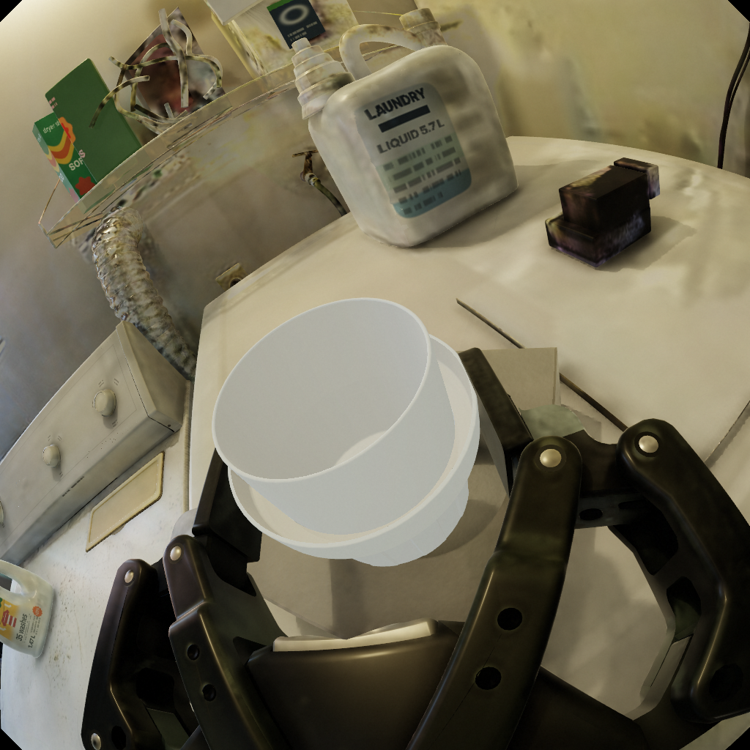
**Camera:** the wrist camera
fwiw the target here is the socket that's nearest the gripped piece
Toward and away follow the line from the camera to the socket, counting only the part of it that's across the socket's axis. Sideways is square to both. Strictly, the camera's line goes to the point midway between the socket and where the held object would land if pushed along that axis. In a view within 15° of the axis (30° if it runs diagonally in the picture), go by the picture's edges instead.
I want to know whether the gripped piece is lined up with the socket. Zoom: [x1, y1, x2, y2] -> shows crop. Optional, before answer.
[200, 290, 660, 750]
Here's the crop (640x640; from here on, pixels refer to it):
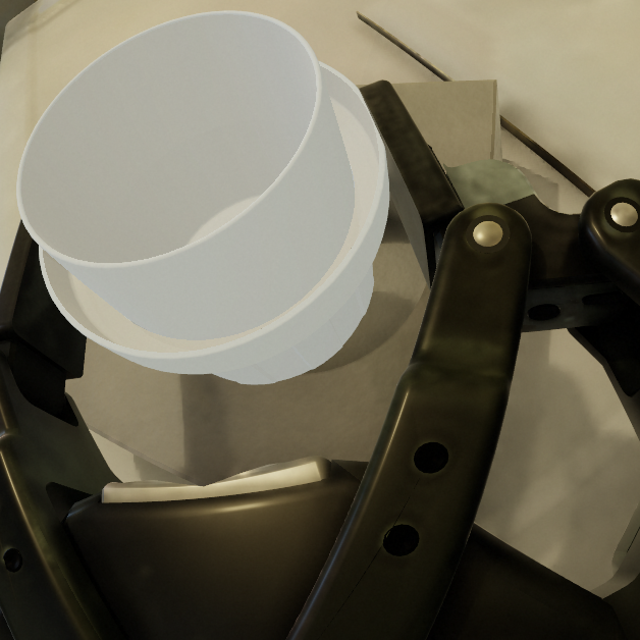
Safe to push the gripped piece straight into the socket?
Not yet. Swing the gripped piece's top 4° left and 4° away from the camera, pivoting on its lower end. Move the gripped piece 13.6 mm right and 0.8 mm away from the camera. Then guide it straight in.
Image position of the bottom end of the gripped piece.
[265, 280]
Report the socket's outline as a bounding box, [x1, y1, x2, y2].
[202, 158, 431, 373]
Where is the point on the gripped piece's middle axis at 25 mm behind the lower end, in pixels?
[232, 233]
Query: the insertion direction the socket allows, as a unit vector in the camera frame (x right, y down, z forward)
[0.42, 0.66, 0.63]
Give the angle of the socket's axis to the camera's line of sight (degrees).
34
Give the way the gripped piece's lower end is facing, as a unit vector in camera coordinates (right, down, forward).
[0.32, 0.67, 0.67]
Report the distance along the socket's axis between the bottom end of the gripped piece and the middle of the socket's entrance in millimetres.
5.5 mm
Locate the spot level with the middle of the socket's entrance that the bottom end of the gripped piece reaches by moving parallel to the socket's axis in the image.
[272, 288]
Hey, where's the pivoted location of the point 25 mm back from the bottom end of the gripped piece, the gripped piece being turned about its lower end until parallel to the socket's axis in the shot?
[222, 234]
